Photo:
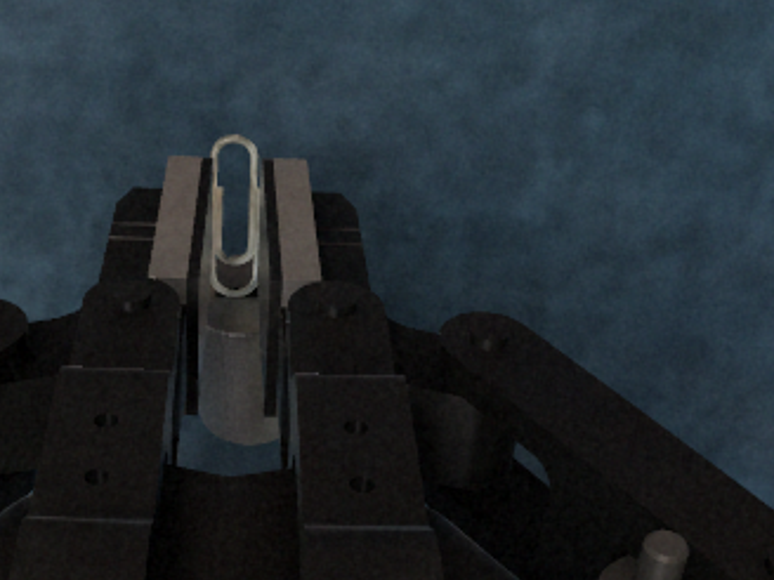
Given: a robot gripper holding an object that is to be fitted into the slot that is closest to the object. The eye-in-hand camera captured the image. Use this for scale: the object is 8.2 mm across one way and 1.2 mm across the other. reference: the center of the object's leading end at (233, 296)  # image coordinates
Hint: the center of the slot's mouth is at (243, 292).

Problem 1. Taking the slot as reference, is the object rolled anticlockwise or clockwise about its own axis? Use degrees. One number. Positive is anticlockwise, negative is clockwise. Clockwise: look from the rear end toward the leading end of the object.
2
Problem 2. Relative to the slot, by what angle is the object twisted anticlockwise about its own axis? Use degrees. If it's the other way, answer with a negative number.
2
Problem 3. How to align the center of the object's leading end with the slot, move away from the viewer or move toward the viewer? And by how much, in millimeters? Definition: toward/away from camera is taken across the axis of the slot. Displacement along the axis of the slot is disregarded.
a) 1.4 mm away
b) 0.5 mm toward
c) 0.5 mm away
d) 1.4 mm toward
a
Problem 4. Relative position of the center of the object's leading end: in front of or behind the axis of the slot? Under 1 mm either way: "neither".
in front
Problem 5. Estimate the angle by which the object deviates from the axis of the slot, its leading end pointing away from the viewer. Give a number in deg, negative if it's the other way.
-11
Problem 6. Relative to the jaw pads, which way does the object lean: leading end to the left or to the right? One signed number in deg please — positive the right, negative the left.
0
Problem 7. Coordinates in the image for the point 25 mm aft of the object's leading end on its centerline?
(237, 156)
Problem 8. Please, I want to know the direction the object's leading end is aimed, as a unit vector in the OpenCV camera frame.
[0.00, 0.83, 0.56]
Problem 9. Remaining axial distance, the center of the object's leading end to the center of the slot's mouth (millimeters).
0.8 mm
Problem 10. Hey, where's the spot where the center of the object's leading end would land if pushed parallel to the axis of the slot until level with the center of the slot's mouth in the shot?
(234, 299)
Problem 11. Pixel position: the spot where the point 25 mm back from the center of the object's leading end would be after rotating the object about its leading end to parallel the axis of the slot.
(224, 175)
